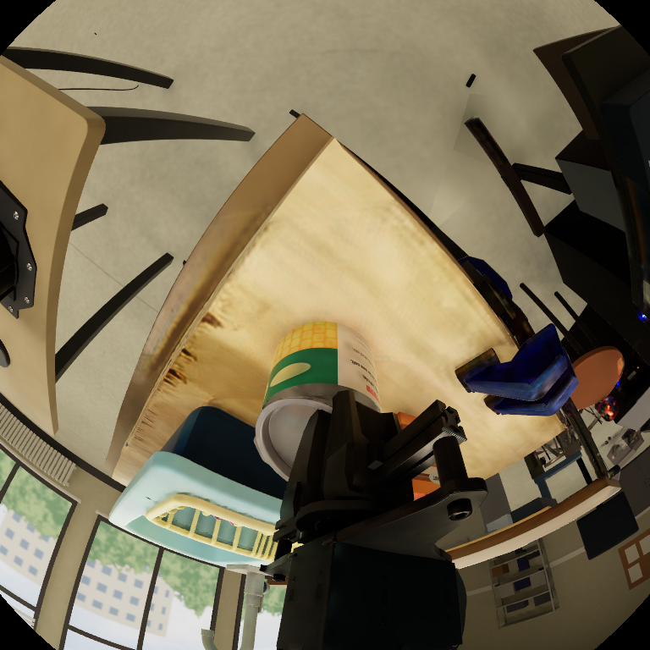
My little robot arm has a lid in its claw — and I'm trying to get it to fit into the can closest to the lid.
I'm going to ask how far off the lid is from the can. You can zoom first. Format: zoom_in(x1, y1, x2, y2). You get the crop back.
zoom_in(200, 310, 440, 550)
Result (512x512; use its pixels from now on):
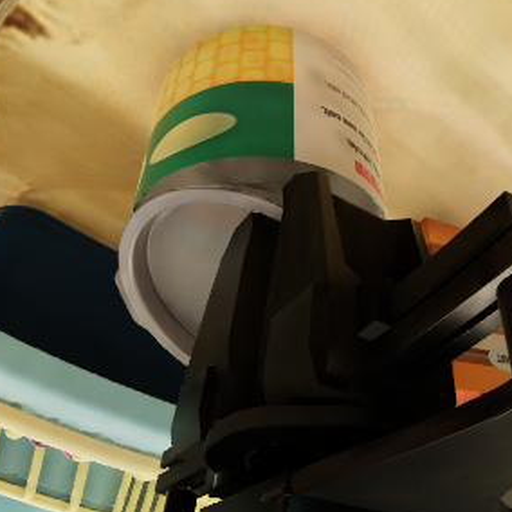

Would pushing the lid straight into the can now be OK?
No. Swing the lid's tail end 19° right and 15° away from the camera, pivoting on its leading end. Then slide it straight in.

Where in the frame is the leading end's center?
(255,285)

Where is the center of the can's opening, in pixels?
(259,240)

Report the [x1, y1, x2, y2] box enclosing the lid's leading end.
[150, 183, 372, 367]

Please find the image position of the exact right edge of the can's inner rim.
(383,243)

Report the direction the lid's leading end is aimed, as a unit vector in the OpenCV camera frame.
[0.35, -0.30, 0.89]

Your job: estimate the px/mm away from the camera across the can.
2.3

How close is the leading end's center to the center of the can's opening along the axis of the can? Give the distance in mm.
13 mm

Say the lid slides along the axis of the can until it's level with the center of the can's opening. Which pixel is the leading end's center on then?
(257,242)
